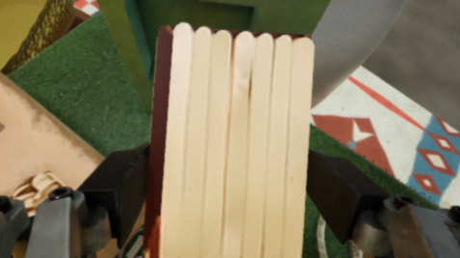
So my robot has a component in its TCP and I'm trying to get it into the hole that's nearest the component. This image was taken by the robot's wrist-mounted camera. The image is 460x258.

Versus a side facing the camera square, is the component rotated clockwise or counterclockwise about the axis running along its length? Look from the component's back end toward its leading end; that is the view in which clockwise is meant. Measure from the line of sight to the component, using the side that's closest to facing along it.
clockwise
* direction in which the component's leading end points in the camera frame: [0.04, -1.00, 0.01]

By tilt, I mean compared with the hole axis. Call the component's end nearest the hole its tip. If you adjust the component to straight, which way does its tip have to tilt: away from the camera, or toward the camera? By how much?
Away from the camera, 22.4 degrees
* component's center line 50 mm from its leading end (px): (227,136)

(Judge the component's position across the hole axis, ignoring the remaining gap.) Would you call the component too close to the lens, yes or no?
Yes
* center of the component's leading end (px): (230,56)
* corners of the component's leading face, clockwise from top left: (153,20), (317,31), (273,76), (176,71)

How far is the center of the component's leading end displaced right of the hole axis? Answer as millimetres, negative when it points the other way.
23.7

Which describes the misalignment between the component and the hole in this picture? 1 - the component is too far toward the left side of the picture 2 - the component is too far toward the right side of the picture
2
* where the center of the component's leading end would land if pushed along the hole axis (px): (230,38)
